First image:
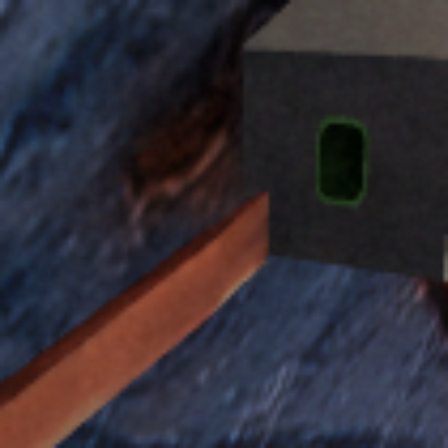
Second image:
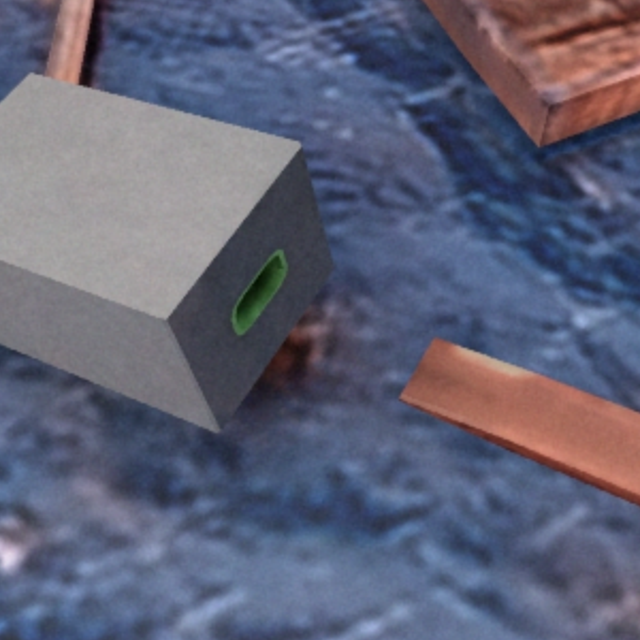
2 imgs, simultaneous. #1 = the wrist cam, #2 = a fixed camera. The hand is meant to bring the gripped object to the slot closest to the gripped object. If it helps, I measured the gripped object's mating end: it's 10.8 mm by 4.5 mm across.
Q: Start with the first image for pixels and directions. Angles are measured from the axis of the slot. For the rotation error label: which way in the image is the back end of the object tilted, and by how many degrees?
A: Left, 7°
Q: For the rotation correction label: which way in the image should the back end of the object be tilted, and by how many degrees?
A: Right, 7°
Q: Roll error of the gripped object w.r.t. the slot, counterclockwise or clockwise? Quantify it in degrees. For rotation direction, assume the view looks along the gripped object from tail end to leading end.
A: clockwise, 1°
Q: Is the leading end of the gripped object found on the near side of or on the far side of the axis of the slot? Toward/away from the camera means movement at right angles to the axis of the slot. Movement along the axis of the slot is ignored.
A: near side
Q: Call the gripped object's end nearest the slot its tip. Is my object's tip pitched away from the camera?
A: No.
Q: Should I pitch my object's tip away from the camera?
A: Yes.
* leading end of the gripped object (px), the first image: (264, 226)
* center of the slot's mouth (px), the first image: (341, 162)
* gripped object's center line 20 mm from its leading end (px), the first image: (170, 298)
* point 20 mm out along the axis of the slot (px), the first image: (281, 227)
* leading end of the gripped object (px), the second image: (416, 368)
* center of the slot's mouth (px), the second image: (260, 292)
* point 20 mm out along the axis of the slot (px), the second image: (386, 334)
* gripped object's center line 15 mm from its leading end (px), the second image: (527, 414)
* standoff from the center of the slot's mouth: 26.4 mm
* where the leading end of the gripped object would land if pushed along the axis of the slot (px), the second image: (245, 309)
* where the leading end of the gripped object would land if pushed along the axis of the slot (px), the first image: (345, 139)
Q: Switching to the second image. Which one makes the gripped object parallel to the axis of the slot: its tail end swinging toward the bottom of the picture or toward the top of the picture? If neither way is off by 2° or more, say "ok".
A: up
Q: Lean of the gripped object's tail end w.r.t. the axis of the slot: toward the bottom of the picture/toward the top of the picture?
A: down
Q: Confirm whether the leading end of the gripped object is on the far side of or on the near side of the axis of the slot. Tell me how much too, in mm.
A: near side, 2.2 mm
